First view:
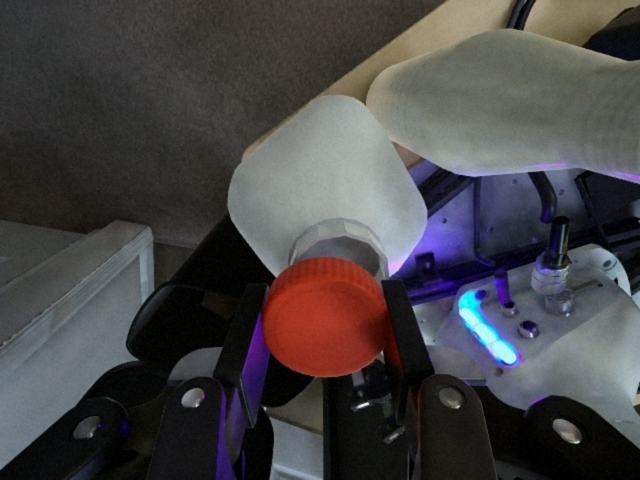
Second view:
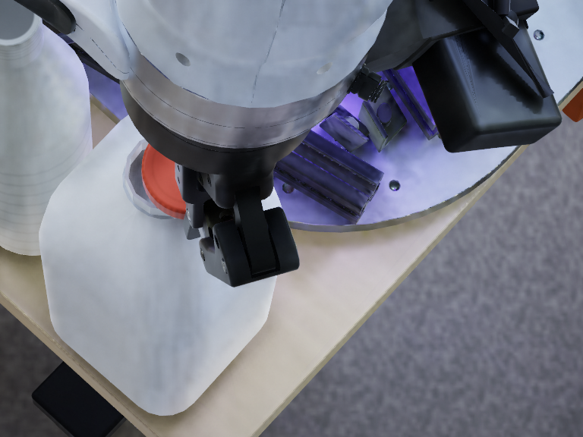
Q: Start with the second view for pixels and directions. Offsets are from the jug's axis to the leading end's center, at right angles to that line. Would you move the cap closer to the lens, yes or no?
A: No
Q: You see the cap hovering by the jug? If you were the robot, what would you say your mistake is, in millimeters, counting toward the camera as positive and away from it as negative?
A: +2.3 mm
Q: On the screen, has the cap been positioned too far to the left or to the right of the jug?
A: It has been positioned too far to the right.
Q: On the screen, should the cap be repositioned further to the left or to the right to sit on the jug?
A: It should be repositioned further to the left.
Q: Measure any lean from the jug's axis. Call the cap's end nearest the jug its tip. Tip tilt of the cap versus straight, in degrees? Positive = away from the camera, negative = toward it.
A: +3.2°
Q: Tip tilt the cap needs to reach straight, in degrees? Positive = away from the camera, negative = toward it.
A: -3.2°
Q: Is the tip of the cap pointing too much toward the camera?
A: No
